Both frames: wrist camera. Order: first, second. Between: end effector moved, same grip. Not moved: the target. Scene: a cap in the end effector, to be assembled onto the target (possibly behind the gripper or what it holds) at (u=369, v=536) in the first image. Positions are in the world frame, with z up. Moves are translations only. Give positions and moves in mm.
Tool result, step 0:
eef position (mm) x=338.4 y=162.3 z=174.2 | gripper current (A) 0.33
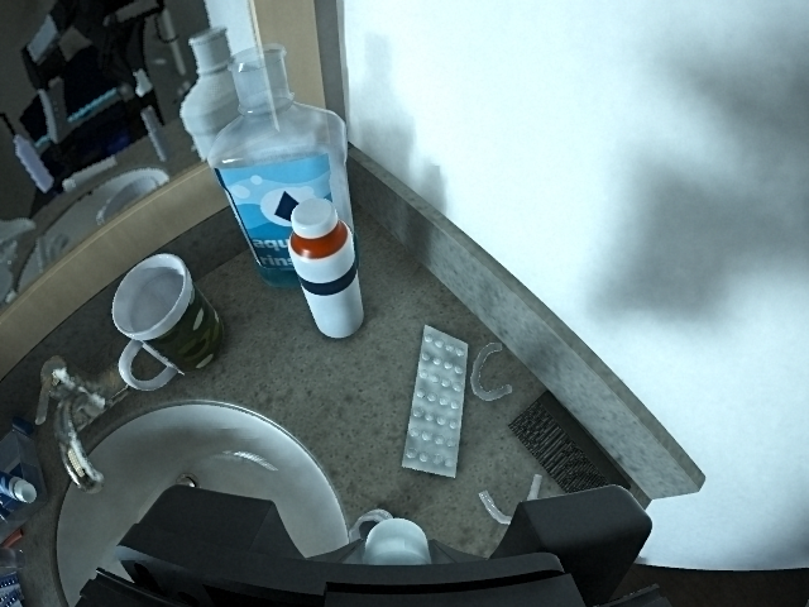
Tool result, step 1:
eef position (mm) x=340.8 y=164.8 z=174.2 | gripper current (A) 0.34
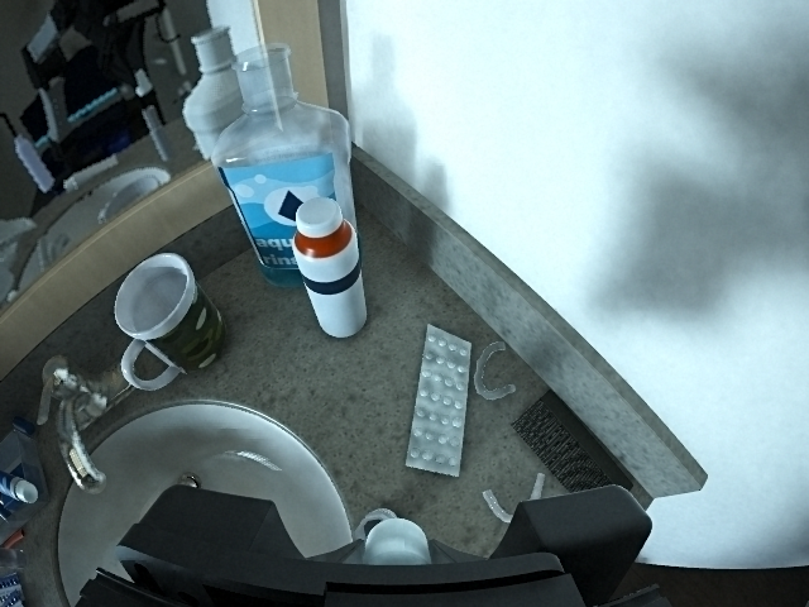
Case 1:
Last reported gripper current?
0.34 A

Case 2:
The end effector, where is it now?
x=340.8 y=164.8 z=174.2

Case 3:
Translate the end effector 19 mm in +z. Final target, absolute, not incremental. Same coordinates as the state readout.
x=340.8 y=164.8 z=193.2
